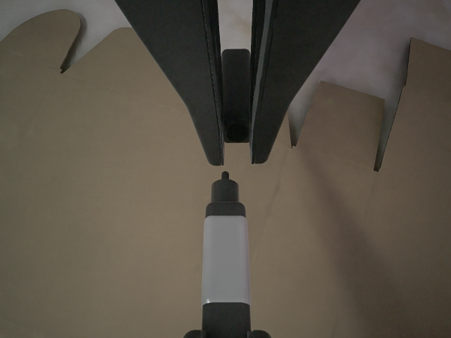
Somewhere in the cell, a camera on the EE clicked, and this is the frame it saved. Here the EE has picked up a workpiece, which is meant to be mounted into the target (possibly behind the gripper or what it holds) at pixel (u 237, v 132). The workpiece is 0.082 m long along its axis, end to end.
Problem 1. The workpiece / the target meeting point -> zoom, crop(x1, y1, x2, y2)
crop(80, 60, 320, 300)
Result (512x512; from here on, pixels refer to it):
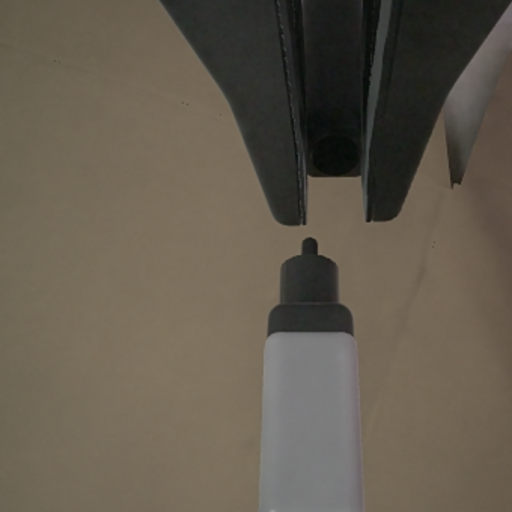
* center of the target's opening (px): (335, 155)
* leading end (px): (309, 239)
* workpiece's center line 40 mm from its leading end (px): (310, 469)
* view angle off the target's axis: 52°
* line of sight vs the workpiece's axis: 51°
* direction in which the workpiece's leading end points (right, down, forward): [-0.01, -0.77, 0.64]
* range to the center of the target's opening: 15.4 cm
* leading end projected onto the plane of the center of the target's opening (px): (309, 142)
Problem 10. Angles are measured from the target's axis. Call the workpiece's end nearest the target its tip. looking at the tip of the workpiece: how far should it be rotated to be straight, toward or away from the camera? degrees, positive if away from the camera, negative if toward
-7°
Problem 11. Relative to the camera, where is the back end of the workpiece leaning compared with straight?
Toward the camera
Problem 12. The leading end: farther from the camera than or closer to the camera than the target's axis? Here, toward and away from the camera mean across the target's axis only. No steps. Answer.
closer
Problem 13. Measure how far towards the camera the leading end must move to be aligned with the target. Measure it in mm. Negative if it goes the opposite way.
-4
